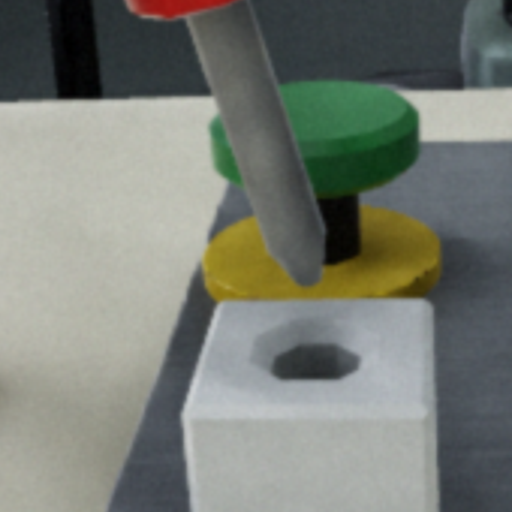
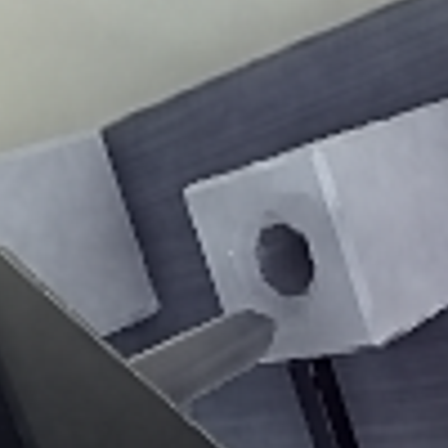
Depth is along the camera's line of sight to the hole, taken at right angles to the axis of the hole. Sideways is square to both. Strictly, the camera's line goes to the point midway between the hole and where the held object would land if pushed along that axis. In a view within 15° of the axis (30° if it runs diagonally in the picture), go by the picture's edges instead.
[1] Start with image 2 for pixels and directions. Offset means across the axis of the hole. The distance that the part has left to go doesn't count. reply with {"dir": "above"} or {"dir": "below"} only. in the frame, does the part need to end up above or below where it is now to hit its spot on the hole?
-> {"dir": "above"}

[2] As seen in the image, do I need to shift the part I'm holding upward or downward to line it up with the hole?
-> upward

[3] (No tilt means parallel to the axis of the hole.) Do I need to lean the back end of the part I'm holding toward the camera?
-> No.
